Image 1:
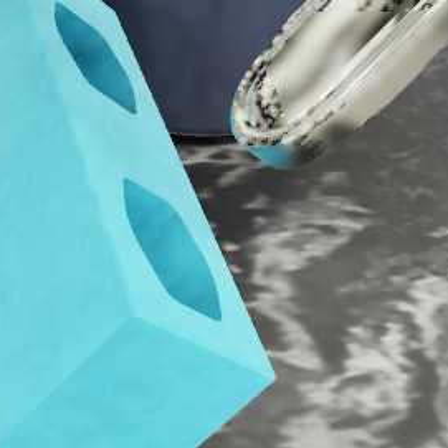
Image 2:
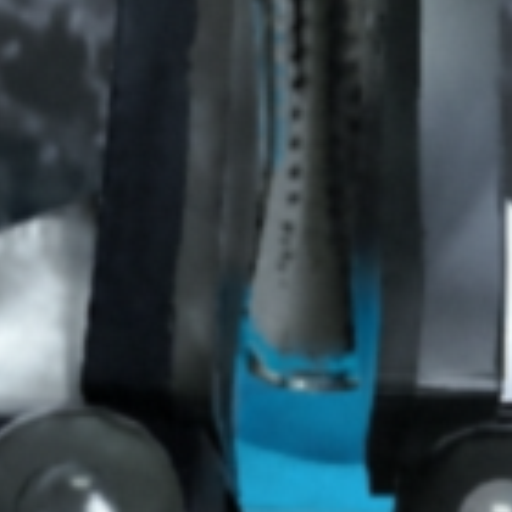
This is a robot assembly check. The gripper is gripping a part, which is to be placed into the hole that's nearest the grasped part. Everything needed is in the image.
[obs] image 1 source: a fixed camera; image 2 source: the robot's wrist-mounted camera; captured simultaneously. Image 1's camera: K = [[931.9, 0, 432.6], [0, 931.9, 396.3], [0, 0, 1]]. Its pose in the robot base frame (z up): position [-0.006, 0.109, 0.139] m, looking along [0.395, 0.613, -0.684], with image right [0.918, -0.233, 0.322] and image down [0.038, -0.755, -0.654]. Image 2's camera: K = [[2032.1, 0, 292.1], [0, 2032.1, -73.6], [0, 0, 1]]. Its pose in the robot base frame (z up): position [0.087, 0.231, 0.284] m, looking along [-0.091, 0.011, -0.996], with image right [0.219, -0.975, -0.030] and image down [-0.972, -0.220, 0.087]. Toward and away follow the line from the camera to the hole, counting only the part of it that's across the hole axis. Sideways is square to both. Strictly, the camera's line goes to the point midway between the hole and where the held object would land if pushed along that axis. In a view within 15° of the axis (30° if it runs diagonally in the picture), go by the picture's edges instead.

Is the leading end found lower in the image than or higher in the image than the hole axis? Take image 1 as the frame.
Higher
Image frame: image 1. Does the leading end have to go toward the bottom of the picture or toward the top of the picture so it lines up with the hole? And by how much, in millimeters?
2.9 mm down
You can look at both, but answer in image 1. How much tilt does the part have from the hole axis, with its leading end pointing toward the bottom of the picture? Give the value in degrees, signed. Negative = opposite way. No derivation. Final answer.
-1
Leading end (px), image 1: (247, 146)
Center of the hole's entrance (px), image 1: (171, 248)
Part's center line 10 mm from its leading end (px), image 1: (298, 96)
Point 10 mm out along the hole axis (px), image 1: (219, 202)
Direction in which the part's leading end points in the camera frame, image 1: [-0.76, 0.60, 0.26]
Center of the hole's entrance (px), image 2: (342, 399)
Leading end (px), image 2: (318, 364)
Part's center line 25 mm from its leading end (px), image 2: (318, 283)
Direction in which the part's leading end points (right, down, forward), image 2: [0.01, 0.51, 0.86]
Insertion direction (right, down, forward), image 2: [0.02, 0.50, 0.87]
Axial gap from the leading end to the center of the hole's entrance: 18.2 mm
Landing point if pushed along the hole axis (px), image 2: (320, 412)
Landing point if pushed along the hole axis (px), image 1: (158, 231)
